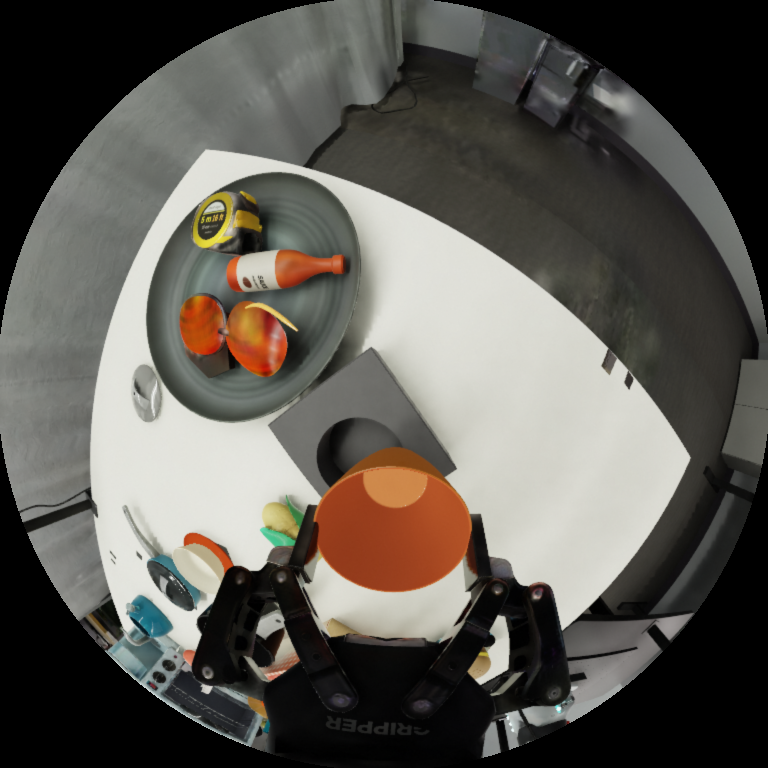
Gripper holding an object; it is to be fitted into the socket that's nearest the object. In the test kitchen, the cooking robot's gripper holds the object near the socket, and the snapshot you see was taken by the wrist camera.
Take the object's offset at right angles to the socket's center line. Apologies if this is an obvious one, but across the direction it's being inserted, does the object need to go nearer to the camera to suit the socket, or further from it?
nearer

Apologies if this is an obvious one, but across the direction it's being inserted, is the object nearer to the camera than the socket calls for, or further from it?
further

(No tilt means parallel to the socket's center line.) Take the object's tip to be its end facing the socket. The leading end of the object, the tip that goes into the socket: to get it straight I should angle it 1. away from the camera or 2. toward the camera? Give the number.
2
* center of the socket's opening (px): (360, 461)
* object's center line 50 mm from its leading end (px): (393, 511)
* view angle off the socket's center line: 22°
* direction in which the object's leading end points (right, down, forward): [0.06, -0.04, 1.00]
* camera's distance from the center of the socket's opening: 20.5 cm
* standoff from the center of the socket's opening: 3 mm
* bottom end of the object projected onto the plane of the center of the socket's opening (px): (395, 477)
